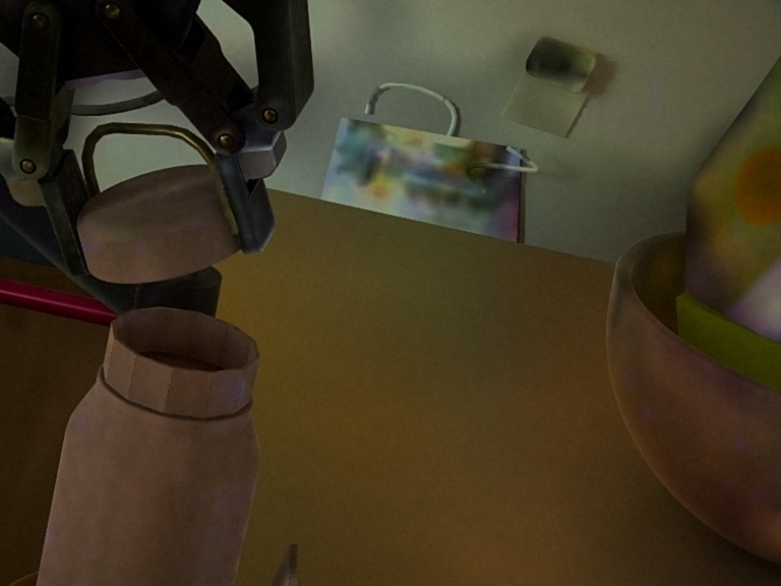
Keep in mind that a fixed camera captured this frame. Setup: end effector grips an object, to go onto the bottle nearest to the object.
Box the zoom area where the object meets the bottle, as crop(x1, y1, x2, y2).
crop(0, 50, 410, 460)
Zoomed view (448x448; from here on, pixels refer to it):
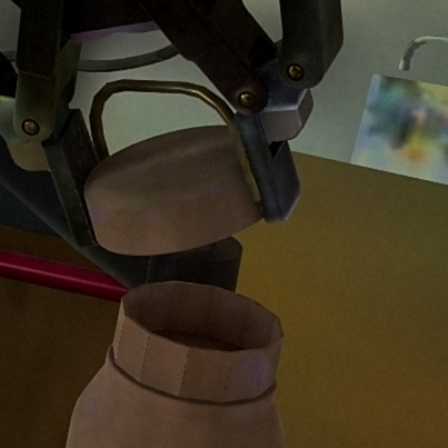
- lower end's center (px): (188, 215)
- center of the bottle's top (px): (202, 316)
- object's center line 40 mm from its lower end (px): (157, 98)
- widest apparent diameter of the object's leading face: 190 px
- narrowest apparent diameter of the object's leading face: 65 px
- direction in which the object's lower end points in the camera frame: [0.21, 0.90, 0.38]
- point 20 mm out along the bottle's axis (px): (214, 259)
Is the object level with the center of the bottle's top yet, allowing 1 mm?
no
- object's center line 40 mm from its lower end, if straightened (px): (212, 97)
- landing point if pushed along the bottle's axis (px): (169, 313)
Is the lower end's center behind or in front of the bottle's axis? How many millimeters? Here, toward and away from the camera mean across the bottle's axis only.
in front, 3 mm
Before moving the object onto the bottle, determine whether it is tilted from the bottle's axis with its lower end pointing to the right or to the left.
right
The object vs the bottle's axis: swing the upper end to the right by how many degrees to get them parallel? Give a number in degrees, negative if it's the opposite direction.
24.6
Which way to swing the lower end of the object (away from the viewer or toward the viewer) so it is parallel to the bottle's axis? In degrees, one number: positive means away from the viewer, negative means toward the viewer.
-0.9
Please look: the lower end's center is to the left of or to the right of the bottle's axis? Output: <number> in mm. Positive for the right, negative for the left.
-11
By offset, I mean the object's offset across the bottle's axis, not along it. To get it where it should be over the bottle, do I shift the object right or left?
right
